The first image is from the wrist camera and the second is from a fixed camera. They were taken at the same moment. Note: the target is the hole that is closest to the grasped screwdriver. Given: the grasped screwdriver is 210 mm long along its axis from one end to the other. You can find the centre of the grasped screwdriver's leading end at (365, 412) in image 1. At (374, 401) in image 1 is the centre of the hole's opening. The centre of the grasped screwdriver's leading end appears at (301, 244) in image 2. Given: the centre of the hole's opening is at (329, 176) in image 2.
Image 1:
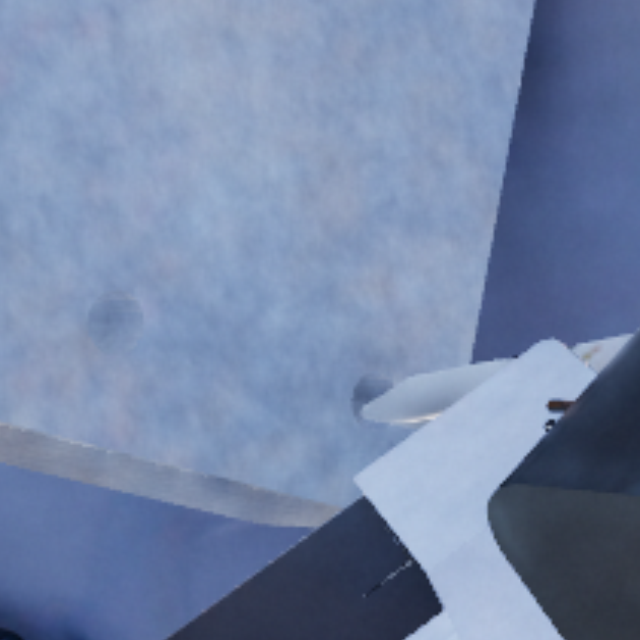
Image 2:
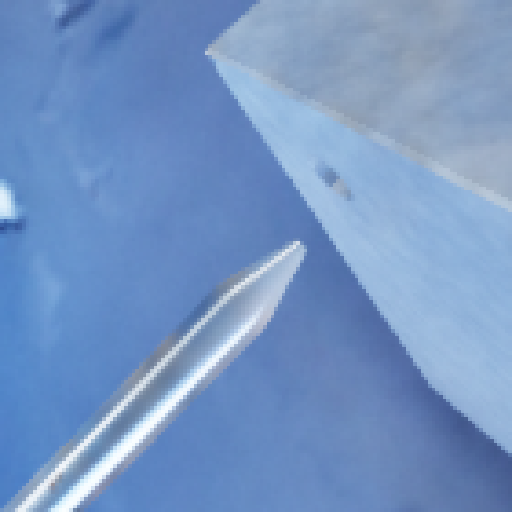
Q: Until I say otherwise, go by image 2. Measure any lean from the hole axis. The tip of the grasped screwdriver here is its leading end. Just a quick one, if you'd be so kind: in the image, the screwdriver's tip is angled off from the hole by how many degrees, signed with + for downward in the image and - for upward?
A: -3.9°

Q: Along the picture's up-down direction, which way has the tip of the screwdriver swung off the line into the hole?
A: Upward

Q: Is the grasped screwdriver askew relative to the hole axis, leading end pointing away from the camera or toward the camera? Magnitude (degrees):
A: Toward, 6.2°

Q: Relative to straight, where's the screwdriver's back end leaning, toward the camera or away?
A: It's leaning away from the camera.

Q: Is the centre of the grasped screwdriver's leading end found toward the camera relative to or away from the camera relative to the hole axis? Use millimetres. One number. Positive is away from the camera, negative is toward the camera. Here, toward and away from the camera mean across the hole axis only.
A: -7.4
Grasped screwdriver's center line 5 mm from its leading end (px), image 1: (398, 407)
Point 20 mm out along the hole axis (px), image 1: (496, 402)
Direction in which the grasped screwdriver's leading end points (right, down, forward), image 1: [-0.83, 0.12, 0.55]
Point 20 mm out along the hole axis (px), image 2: (182, 306)
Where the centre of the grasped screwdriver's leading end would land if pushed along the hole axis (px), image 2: (365, 187)
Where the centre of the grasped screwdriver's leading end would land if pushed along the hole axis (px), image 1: (319, 411)
